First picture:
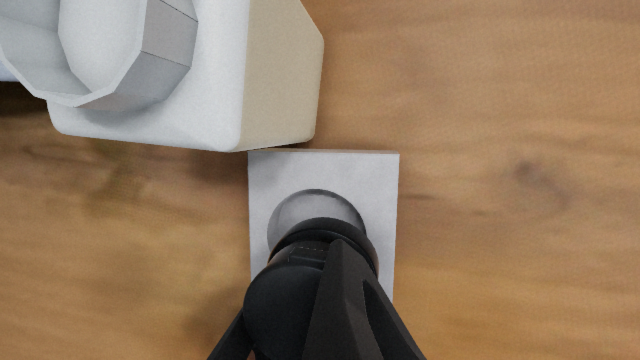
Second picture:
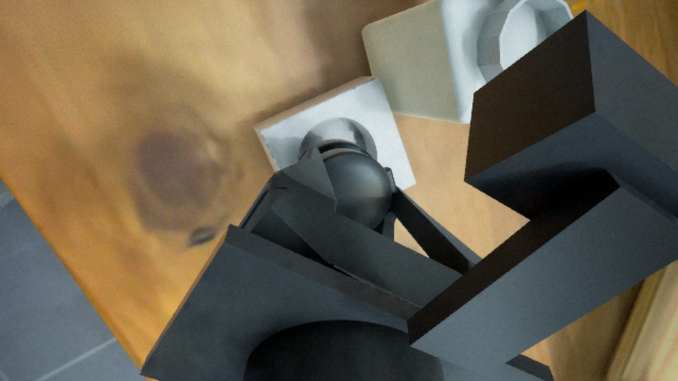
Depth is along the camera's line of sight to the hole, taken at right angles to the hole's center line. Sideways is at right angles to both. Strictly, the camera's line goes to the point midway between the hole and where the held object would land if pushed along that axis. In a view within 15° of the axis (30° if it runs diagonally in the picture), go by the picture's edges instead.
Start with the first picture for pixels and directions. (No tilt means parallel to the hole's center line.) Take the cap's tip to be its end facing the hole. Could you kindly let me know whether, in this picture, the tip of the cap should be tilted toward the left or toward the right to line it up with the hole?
The tip should be tilted toward the right.
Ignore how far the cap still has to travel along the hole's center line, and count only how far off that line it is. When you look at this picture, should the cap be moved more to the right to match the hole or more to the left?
left
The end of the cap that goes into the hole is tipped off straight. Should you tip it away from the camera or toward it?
away
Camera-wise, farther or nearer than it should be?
Farther
